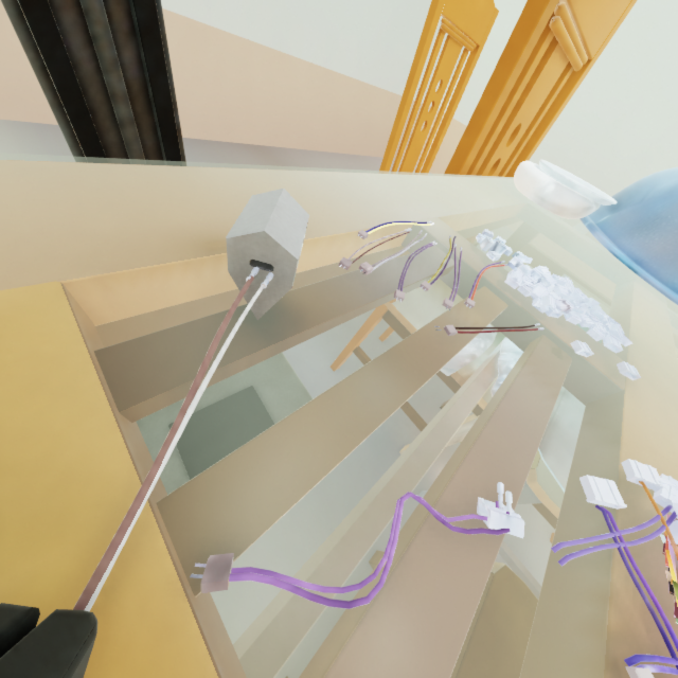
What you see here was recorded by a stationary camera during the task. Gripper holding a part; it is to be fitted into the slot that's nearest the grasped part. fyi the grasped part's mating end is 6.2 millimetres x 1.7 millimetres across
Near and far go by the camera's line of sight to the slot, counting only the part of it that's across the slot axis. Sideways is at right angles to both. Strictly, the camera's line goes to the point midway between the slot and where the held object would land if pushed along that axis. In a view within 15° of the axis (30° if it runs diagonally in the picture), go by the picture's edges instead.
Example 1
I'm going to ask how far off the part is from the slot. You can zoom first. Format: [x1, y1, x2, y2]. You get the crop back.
[200, 260, 310, 370]
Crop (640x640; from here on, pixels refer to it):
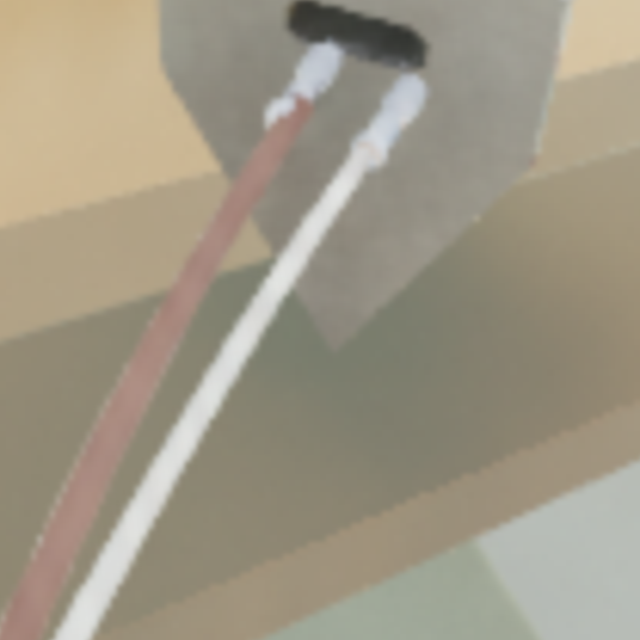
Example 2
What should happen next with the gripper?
Swing the part's tail end 5 deg to the right and 6 deg away from the viewer, pivoting on its leading end. Shift the part 1 mm to the left and 1 mm away from the viewer. Then slide it straight in.
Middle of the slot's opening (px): [357, 36]
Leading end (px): [373, 66]
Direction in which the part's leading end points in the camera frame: [0.07, -0.70, 0.71]
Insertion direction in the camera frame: [0.04, -0.79, 0.62]
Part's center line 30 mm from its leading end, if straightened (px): [199, 522]
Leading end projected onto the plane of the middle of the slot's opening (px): [385, 35]
